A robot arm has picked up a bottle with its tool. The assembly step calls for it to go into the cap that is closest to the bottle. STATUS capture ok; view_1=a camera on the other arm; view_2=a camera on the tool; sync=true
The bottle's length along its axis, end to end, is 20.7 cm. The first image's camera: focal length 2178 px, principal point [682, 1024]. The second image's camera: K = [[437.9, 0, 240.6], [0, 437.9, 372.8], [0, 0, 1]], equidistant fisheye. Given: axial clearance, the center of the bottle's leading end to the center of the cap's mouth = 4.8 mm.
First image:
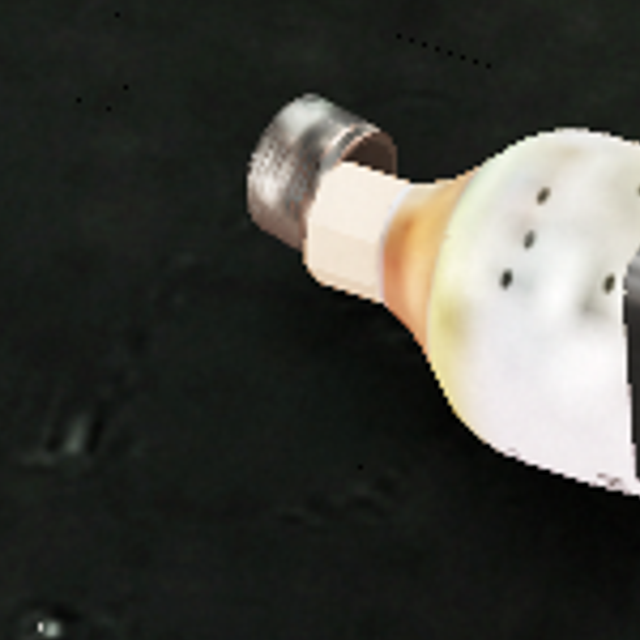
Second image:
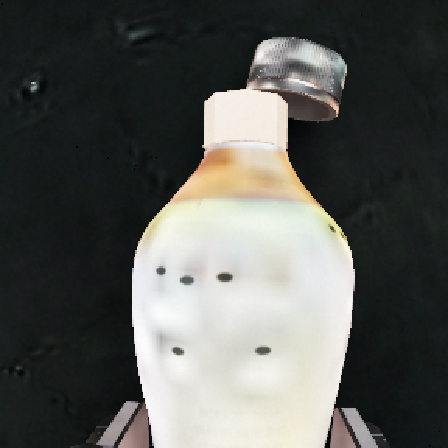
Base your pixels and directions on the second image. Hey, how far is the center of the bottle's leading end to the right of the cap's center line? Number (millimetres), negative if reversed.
-14.0
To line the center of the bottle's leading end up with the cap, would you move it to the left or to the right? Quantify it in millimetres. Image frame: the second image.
right, 14.0 mm
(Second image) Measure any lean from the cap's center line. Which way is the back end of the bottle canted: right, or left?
It's canted right.
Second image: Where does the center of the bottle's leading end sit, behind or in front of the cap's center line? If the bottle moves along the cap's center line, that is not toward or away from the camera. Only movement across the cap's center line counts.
in front
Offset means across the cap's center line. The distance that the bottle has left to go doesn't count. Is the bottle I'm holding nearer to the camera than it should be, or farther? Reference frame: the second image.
It's nearer than it should be.
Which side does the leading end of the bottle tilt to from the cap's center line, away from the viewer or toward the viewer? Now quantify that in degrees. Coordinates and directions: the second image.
away, 1°
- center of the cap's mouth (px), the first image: [356, 199]
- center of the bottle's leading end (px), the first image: [331, 221]
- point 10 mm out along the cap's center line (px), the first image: [393, 220]
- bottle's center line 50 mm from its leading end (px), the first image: [545, 295]
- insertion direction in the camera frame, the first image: [-0.83, -0.52, 0.19]
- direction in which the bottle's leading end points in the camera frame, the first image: [-0.92, -0.36, 0.13]
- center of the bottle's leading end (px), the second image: [246, 101]
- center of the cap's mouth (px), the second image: [290, 105]
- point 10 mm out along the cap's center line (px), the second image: [284, 132]
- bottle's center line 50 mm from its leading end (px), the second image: [242, 258]
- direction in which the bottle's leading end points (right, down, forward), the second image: [0.02, -0.95, -0.31]
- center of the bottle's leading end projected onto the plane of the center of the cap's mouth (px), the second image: [249, 88]
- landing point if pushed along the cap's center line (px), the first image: [313, 211]
